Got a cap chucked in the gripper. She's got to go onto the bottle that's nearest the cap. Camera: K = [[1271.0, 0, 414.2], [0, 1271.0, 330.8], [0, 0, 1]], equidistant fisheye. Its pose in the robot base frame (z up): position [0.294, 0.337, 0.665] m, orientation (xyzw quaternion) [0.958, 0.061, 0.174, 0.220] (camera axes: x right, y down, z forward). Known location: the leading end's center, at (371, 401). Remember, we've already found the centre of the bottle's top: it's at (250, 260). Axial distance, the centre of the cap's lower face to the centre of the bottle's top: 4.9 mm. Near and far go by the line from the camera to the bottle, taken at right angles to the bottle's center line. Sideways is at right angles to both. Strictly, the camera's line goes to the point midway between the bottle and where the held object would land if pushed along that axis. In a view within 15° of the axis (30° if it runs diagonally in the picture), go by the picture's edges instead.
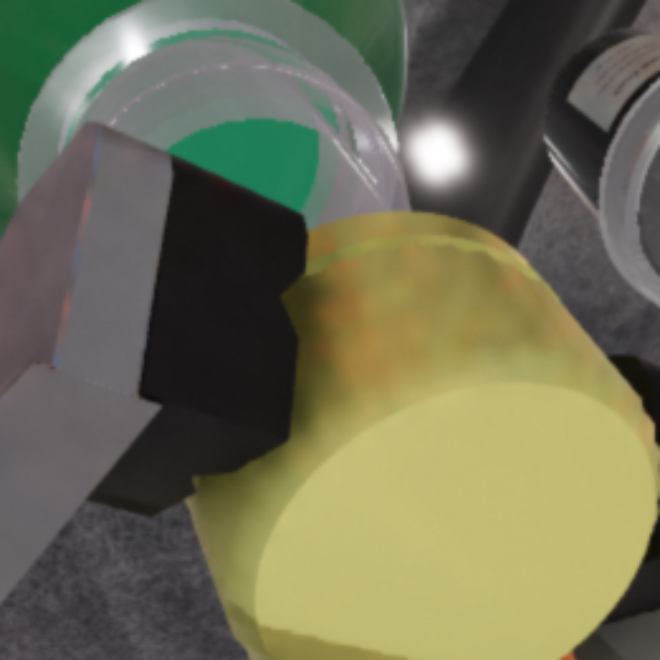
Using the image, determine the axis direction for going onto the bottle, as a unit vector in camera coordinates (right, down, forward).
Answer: [-0.31, -0.44, 0.84]
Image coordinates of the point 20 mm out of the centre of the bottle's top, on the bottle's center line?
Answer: (316, 395)
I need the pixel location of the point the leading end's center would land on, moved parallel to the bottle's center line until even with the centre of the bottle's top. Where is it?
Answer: (353, 370)
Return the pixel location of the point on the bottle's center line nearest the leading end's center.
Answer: (263, 288)
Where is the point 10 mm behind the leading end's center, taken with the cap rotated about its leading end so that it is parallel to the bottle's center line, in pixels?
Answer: (412, 473)
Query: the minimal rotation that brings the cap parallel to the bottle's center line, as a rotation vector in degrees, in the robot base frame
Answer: [-3, -2, 0]
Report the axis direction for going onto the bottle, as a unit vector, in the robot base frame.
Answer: [0.00, 0.00, -1.00]
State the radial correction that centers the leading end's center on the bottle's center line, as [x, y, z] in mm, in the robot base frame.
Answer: [-9.5, 8.7, 0.0]
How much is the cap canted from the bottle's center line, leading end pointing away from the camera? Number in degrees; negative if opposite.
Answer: -4
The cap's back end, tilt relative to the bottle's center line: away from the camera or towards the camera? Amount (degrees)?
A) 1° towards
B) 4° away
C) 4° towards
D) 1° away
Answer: B
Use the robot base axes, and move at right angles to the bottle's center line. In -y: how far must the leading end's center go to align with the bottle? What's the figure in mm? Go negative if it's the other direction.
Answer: -8.7
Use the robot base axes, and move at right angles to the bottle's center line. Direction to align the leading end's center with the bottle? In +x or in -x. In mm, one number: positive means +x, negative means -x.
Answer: -9.5
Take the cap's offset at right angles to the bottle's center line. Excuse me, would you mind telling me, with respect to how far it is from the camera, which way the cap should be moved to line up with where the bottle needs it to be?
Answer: Nearer the camera
